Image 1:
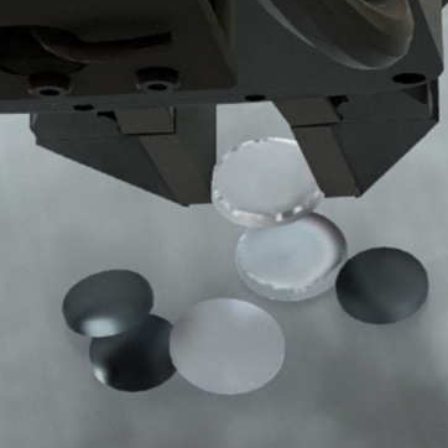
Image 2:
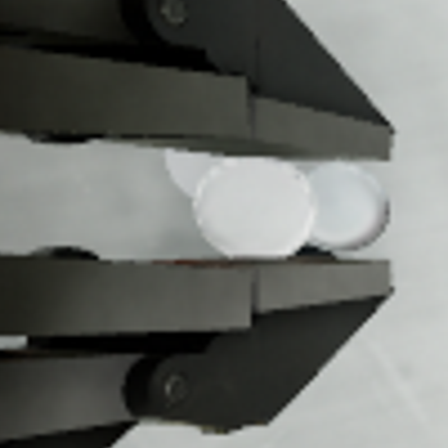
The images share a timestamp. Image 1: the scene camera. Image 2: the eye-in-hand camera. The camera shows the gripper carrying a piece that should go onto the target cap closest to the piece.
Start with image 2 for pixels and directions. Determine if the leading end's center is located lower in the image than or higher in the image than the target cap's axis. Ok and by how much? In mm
1.4 mm higher

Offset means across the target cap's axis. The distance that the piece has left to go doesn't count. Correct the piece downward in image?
Yes

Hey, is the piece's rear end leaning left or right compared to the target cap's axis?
right

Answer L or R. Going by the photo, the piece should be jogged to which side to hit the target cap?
R

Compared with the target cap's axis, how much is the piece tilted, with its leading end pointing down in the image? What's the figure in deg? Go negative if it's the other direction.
1
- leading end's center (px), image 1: (268, 187)
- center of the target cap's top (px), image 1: (290, 248)
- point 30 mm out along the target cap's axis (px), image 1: (276, 127)
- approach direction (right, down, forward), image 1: [0.10, 0.67, 0.74]
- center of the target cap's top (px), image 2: (340, 208)
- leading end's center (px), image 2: (258, 208)
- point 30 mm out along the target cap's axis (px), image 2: (320, 215)
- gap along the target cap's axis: 26.9 mm
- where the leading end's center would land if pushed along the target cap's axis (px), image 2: (285, 202)
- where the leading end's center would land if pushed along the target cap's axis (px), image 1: (281, 294)
